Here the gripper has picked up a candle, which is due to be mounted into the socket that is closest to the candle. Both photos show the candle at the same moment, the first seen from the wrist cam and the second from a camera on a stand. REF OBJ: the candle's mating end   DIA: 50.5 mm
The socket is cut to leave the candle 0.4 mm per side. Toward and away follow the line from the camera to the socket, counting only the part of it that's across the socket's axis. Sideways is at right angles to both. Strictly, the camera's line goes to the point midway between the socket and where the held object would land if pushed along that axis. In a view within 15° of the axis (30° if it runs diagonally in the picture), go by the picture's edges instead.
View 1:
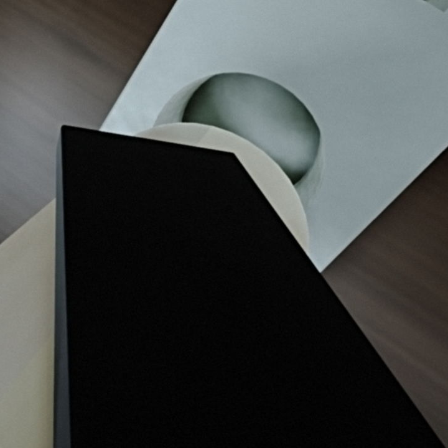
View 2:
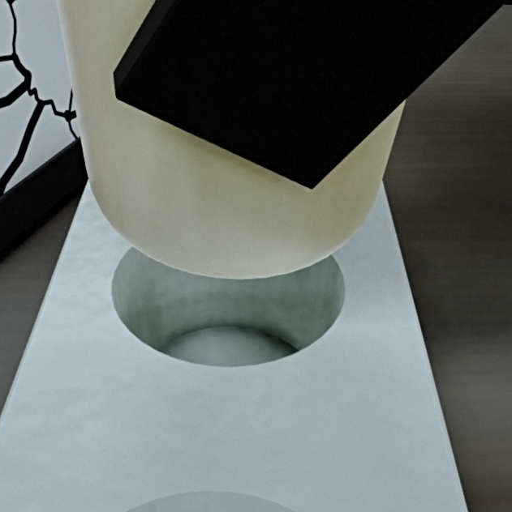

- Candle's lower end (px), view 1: (195, 219)
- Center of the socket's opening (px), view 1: (230, 160)
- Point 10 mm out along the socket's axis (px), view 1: (225, 169)
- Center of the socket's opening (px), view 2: (228, 280)
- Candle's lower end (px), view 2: (233, 177)
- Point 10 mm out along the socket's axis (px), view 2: (228, 244)
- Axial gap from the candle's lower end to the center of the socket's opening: 30.8 mm
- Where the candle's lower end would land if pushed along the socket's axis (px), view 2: (232, 303)
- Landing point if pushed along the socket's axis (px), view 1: (218, 181)
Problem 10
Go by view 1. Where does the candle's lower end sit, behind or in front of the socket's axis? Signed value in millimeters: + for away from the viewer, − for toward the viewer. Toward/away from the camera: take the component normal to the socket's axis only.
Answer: +7.7
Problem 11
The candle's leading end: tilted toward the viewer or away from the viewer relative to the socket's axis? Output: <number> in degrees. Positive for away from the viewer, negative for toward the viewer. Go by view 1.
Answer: -9.7
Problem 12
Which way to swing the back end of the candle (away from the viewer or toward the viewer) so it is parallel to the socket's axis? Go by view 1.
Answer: Toward
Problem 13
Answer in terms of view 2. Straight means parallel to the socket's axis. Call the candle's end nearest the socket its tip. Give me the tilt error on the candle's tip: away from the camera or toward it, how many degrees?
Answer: Away from the camera, 9.6°
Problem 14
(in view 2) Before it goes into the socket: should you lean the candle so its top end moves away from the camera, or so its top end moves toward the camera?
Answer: away
